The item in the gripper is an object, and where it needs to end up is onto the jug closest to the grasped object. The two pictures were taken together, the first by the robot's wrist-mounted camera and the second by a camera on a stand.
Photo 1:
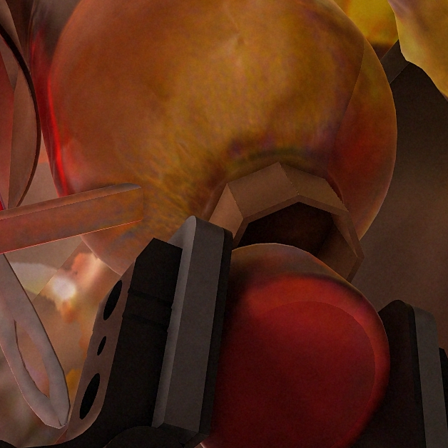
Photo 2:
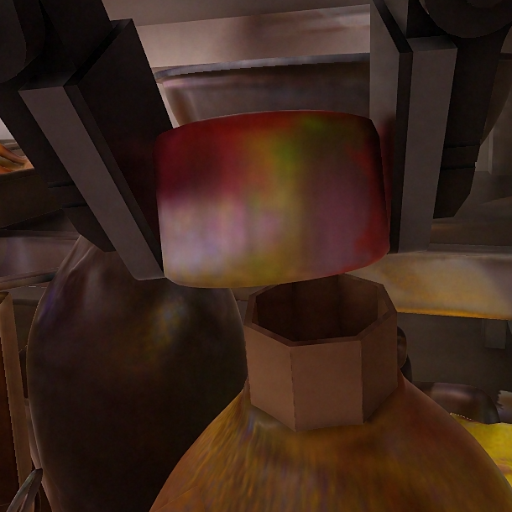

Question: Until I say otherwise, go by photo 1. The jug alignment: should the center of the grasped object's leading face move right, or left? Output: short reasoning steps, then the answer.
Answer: Leading end at [258, 334], jug at [294, 263]
Gap along the axis ≈ 12.9 mm
Pushed straight on, it lands at [244, 297]
Its miss has a component of 59.7 px left
Scale that way ≈ 5.04 px/mm
Offset = 59.7 / 5.04 = 11.8 mm
Final answer: Right
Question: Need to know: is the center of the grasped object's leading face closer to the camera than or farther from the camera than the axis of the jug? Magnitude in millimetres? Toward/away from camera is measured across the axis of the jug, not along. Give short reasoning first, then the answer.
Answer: Photo 1: leading end at [258, 334], jug at [294, 263]
Photo 2: leading end at [281, 263], jug at [319, 302]
Let g be the gap along the axis, d the offset away from photo 1's camera, and s the offset to the right in photo 1
s ≈ -11.8 mm
In photo 1 it looks 8.5 mm out along the axis: 0.55 g + 0.83 d + 0.05 s = 8.5
In photo 2 it looks 6.5 mm out along the axis: 0.89 g - 0.3 d + 0.35 s = 6.5
Solving: g = 12.8 mm, d = 2.5 mm
Final answer: Farther, 2.5 mm
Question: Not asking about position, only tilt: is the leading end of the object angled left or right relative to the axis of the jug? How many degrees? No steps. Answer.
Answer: Left, 9°
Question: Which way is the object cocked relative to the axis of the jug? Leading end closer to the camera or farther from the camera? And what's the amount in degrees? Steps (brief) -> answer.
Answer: If it were straight, the object would be seen about 37° from end-on
It's seen about 28° from end-on
Its rear end leans 37 - 28 = 9° closer to the camera, so its leading end points farther from the camera
Final answer: Farther, 9°
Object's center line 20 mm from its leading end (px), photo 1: [294, 378]
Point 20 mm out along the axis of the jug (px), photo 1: [323, 317]
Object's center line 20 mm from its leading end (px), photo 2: [270, 142]
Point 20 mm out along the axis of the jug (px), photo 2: [313, 203]
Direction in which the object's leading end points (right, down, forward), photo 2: [0.09, 1.00, 0.01]
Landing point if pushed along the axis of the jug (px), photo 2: [286, 334]
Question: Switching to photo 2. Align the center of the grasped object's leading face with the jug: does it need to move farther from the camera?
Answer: Yes
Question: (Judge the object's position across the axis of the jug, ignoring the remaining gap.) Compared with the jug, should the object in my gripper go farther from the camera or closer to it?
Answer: It should go farther from the camera.
